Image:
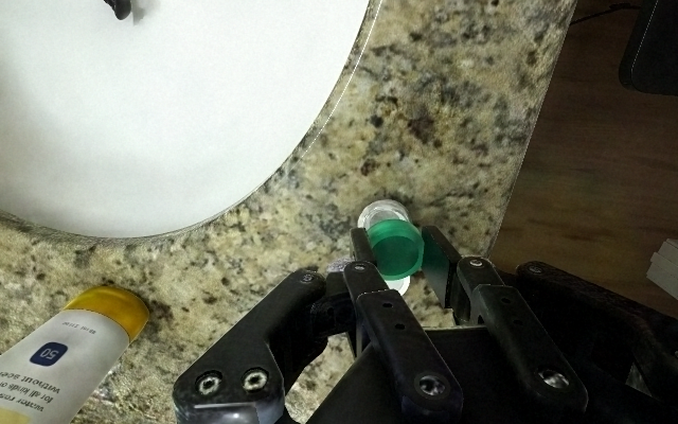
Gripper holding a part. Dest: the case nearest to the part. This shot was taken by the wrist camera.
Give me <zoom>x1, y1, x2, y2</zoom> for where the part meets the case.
<zoom>300, 180, 450, 330</zoom>
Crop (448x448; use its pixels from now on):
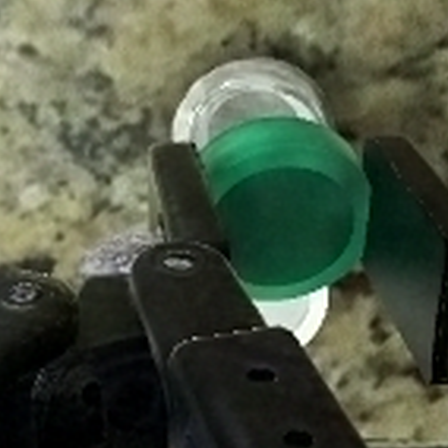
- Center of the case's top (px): x=257, y=149
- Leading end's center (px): x=270, y=195
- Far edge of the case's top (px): x=270, y=210
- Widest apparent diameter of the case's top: 141 px
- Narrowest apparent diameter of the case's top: 126 px
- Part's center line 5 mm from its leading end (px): x=276, y=213
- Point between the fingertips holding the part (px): x=276, y=189
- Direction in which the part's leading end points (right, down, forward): [-0.06, -0.50, 0.86]
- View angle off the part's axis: 37.2°
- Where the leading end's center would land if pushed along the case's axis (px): x=255, y=124

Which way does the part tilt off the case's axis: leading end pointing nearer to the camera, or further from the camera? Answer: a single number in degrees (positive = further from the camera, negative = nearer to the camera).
-8.5

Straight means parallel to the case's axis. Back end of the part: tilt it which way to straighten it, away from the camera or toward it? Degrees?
Toward the camera, 8.5°

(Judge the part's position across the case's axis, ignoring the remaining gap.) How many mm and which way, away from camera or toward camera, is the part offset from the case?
5.2 mm toward the camera.

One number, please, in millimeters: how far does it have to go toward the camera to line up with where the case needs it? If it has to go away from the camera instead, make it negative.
-5.2 mm
